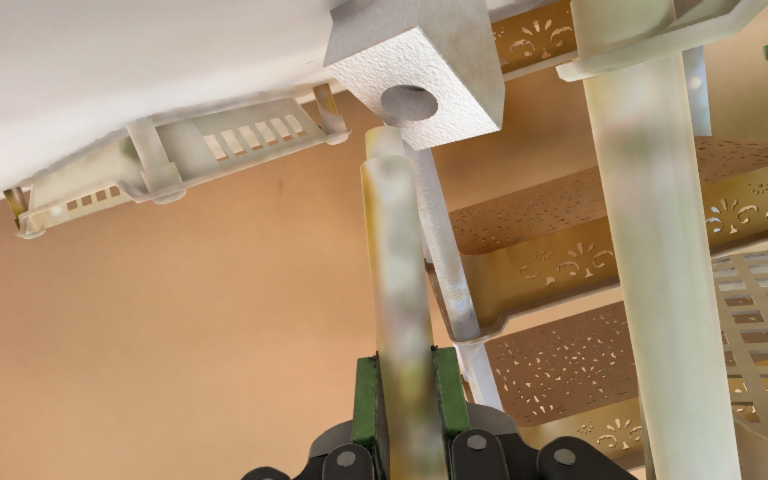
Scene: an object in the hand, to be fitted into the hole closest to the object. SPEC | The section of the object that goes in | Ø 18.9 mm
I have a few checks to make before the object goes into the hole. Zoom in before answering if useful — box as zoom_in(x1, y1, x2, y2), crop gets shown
zoom_in(210, 50, 500, 340)
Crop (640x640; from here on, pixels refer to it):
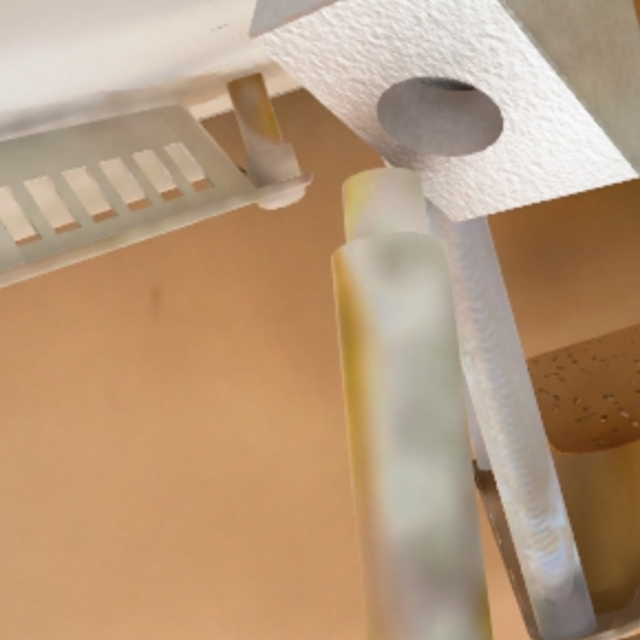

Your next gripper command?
Swing the object's back end 15.3° to the left and 8.8° toward the viewer, pivoting on its leading end. Move the object 7.2 mm to the right and 13.9 mm toward the viewer. Then slide it straight in.
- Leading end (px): (382, 184)
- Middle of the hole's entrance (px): (439, 118)
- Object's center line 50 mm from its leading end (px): (412, 484)
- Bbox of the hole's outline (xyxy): [376, 76, 503, 156]
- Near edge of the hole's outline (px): (448, 77)
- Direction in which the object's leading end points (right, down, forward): [-0.10, -0.98, 0.17]
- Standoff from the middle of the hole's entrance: 4.6 mm
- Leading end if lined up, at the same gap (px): (435, 143)
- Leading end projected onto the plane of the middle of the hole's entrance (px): (386, 160)
